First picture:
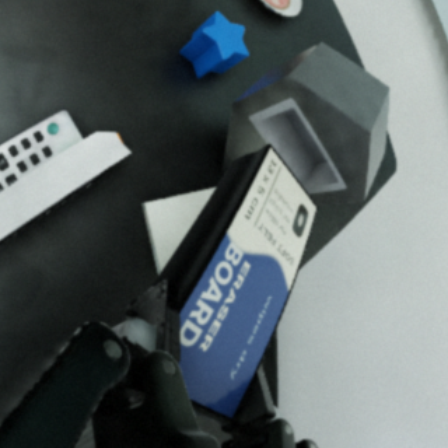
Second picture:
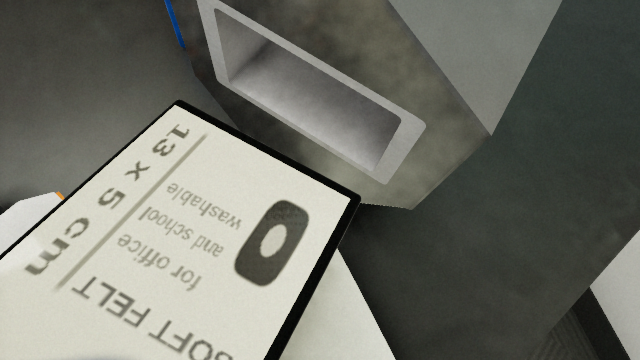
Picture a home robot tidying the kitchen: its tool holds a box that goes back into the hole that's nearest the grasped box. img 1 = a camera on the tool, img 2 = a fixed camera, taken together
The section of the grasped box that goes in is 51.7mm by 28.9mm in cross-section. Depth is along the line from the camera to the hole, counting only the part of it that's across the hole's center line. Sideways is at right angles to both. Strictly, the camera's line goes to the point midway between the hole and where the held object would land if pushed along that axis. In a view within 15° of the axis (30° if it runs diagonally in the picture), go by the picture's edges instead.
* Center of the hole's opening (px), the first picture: (297,152)
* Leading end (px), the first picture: (276,183)
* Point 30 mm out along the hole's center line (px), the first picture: (273,184)
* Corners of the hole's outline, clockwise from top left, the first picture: (255,122), (293,107), (339,182), (300,188)
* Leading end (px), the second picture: (264,176)
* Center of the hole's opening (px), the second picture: (301,98)
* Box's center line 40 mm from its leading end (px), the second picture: (165,307)
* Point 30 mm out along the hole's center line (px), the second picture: (235,179)
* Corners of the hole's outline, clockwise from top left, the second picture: (213,6), (403,119), (372,172), (228,83)
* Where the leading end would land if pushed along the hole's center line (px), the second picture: (312,115)
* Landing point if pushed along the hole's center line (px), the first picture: (295,158)
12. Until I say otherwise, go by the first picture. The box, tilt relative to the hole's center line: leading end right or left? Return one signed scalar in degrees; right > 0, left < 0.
-10
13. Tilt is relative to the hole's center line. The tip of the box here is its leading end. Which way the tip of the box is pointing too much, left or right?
It points too much to the left.
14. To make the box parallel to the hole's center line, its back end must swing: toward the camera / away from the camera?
Away
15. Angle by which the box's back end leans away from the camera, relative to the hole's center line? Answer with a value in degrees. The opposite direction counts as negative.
-10
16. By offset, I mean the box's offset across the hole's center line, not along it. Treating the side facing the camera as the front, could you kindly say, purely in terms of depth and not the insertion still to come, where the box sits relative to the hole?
Behind it
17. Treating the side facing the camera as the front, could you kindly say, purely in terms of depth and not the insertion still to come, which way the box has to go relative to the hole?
Toward the front
